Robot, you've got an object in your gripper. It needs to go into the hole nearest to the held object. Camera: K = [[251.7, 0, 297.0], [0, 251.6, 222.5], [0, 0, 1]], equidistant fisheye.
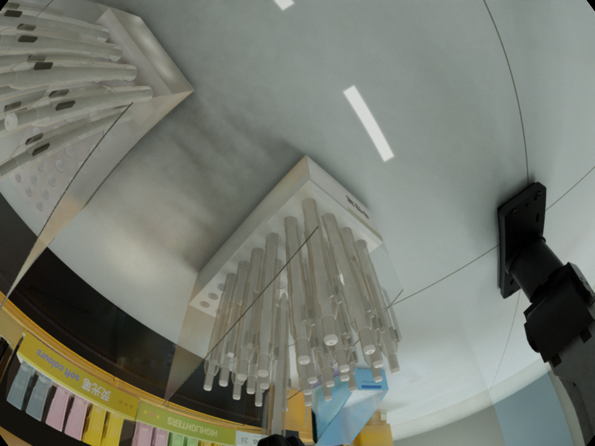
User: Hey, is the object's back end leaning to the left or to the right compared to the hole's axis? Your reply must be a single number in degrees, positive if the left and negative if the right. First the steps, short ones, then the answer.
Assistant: Leading end at (284, 292)
50 mm back along its center line: (280, 345)
If it were straight, that would be at (283, 350)
The difference has a component of 2.9 px to the left
At about 1.56 px/mm, that's 2.9 / 1.56 = 1.9 mm
Its back end leans asin(1.9 / 50) = 2° that way, so its leading end points to the right
Answer: 2
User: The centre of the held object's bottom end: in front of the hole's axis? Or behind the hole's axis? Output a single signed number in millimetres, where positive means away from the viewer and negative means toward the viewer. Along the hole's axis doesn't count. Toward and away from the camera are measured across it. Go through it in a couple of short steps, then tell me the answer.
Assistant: Leading end at (284, 292), hole at (279, 285)
Gap along the axis ≈ 11.0 mm
Pushed straight in, it lands at (284, 281)
Its miss has a component of 3.5 px toward the viewer
Scale that way ≈ 0.79 px/mm
Offset = 3.5 / 0.79 = 4.4 mm
Answer: -4.4
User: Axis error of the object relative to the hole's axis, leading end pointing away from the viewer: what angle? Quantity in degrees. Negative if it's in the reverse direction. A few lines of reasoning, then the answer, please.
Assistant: Leading end at (284, 292)
50 mm back along its center line: (280, 345)
If it were straight, that would be at (283, 350)
The difference has a component of 4.2 px toward the viewer
At about 0.65 px/mm, that's 4.2 / 0.65 = 6.5 mm
Its back end leans asin(6.5 / 50) = 7° that way, so its leading end points away from the viewer
Answer: 7
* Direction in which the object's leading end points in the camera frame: [0.01, -0.47, 0.88]
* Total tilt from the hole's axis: 8 deg
